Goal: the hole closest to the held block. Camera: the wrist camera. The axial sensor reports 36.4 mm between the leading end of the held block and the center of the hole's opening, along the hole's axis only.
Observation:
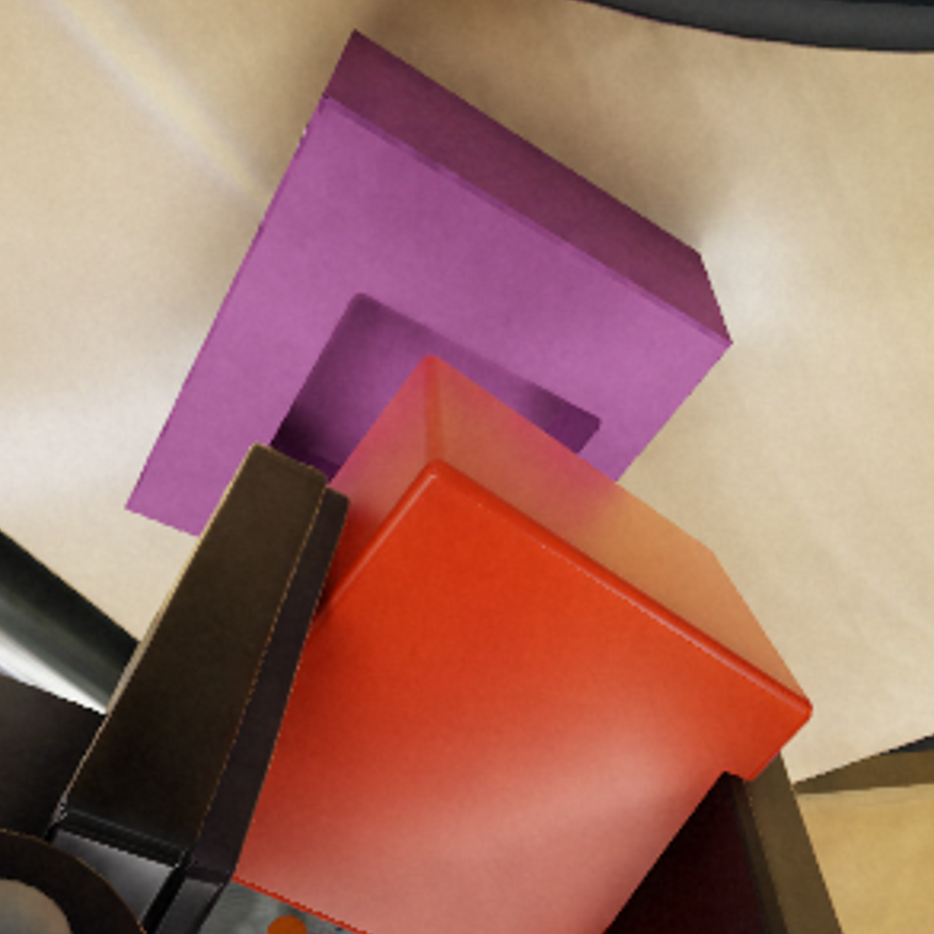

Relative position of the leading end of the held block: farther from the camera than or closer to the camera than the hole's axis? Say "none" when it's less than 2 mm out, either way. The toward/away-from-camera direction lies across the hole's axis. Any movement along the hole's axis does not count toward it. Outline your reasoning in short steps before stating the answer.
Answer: Leading end at [472, 593], hole at [420, 457]
Gap along the axis ≈ 36.4 mm
Pushed straight in, it lands at [479, 383]
Its miss has a component of 78.8 px closer to the camera
Scale that way ≈ 6.72 px/mm
Offset = 78.8 / 6.72 = 11.7 mm
So: closer
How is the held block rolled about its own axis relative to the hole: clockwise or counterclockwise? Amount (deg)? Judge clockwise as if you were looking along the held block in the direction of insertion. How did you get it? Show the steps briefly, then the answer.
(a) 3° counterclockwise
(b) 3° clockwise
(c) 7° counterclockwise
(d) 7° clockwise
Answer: Across its leading end, its midline runs from [316, 498] to [607, 676]
Matched to the hole, that would run from [305, 515] to [619, 661]
So it's rolled about 7° clockwise
So: d
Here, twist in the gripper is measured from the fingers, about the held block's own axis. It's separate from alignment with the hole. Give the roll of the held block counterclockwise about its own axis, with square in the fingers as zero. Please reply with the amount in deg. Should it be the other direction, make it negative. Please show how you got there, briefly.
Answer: Across its leading end, its midline runs from [316, 498] to [607, 676]
Square in the fingers, that would run from [306, 513] to [618, 663]
So it's rolled about 6° clockwise
So: -6
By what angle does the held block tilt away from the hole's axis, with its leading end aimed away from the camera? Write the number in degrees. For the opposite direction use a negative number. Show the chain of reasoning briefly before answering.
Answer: If it were straight, the held block would be seen about 44° from end-on
It's seen about 28° from end-on
Its back end leans 44 - 28 = 16° closer to the camera, so its leading end points farther from the camera
So: +16
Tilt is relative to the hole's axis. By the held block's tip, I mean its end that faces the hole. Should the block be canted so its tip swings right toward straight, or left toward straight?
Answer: Right
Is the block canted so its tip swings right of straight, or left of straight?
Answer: Left
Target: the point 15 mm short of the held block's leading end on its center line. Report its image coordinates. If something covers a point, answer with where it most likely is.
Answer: [482, 682]
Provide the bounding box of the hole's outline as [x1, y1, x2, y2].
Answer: [241, 289, 604, 589]
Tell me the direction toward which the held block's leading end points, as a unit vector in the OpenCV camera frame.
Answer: [-0.17, -0.40, 0.90]
